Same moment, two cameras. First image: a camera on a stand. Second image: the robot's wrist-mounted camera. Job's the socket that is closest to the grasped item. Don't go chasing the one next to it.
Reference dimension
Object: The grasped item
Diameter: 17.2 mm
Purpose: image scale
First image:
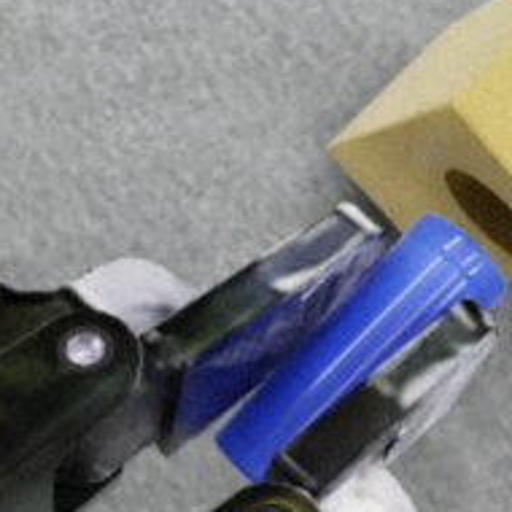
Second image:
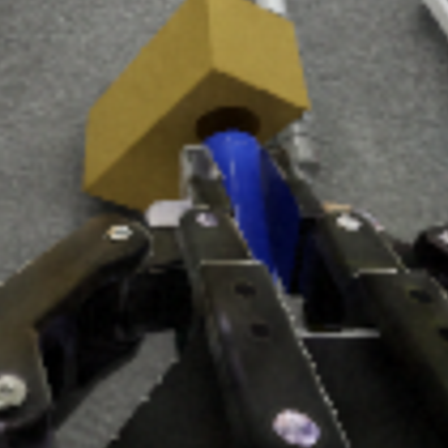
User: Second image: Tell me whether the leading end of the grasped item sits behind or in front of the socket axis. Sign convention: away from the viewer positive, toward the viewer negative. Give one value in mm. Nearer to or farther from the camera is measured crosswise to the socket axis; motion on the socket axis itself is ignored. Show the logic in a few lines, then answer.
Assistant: The second image: leading end at [228, 147], socket at [227, 127]
The first image: leading end at [466, 251], socket at [492, 217]
Let g be the gap along the axis, d the offset away from the second image's camera, and s the offset to the right in the second image
s ≈ -0.1 mm
In the second image it looks 5.9 mm out along the axis: 0.8 g + 0.6 d = 5.9
In the first image it looks 6.3 mm out along the axis: 0.96 g + 0.25 d - 0.12 s = 6.3
Solving: g = 6.1 mm, d = 1.7 mm
Answer: 1.7
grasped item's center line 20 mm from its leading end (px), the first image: [373, 348]
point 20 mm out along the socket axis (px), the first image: [398, 314]
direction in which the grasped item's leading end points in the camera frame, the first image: [0.68, -0.72, 0.13]
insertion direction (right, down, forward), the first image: [0.69, -0.71, 0.12]
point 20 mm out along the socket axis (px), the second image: [233, 185]
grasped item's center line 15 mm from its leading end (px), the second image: [234, 191]
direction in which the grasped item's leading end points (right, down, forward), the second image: [0.01, -0.78, 0.63]
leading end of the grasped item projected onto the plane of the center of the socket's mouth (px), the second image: [227, 131]
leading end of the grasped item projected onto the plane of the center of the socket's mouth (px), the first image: [493, 223]
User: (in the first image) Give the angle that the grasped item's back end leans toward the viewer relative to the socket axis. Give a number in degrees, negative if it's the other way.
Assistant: 1
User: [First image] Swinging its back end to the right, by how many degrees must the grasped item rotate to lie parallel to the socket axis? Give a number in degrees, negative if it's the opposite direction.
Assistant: 0
